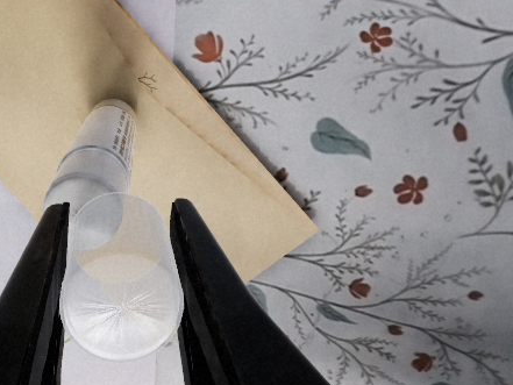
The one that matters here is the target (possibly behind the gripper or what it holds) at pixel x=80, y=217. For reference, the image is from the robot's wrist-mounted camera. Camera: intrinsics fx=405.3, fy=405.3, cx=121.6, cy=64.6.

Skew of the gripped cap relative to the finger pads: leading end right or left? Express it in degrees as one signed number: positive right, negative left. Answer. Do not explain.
0

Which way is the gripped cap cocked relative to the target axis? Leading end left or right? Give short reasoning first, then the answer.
Leading end at [118, 238]
20 mm back along its center line: [121, 291]
If it were straight, that would be at [110, 292]
The difference has a component of 10.2 px right
At about 4.73 px/mm, that's 10.2 / 4.73 = 2.2 mm
Its rear end leans asin(2.2 / 20) = 6° that way, so its leading end points left
=> left

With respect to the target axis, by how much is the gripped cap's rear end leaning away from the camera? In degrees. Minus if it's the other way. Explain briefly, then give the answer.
Leading end at [118, 238]
20 mm back along its center line: [121, 291]
If it were straight, that would be at [110, 292]
The difference has a component of 3.4 px towards the camera
At about 4.23 px/mm, that's 3.4 / 4.23 = 0.8 mm
Its rear end leans asin(0.8 / 20) = 2° that way, so its leading end points away from the camera
=> -2

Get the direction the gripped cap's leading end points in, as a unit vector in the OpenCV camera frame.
[-0.04, -0.13, 0.99]

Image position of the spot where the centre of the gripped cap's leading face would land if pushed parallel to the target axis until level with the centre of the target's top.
[120, 224]

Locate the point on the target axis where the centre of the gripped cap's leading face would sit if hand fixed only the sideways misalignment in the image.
[75, 231]

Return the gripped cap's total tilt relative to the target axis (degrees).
7°
